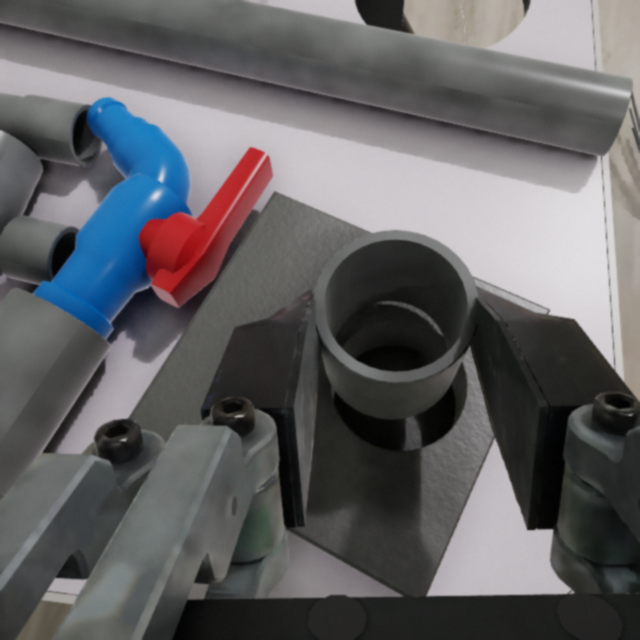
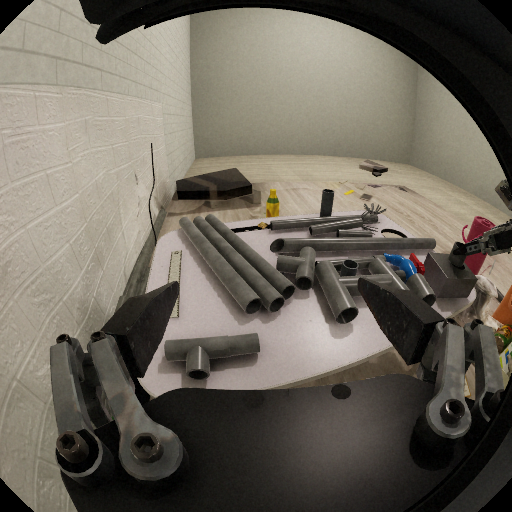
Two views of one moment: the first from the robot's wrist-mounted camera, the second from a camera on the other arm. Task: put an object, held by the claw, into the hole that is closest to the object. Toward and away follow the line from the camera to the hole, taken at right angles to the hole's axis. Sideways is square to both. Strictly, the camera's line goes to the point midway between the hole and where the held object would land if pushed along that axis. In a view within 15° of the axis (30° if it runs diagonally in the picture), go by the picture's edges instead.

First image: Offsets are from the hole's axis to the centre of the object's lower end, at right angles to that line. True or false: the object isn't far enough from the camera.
False
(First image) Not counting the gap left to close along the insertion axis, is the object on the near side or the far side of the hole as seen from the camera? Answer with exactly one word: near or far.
far
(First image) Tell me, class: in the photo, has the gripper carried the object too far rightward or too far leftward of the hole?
It has carried it too far leftward.
